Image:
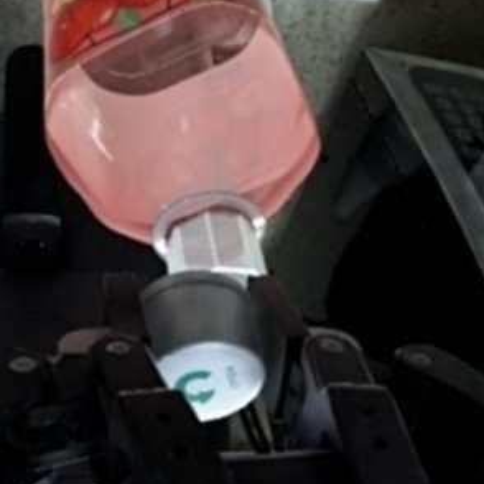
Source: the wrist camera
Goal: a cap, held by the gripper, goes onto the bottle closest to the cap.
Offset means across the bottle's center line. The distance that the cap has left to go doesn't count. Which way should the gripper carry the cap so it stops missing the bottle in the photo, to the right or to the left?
It should carry it to the right.
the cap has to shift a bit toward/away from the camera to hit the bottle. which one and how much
away, 3.6 mm
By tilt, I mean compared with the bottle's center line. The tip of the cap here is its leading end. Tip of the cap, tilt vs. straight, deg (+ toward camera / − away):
-9°
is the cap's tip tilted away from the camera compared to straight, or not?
yes
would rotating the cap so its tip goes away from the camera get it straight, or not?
no
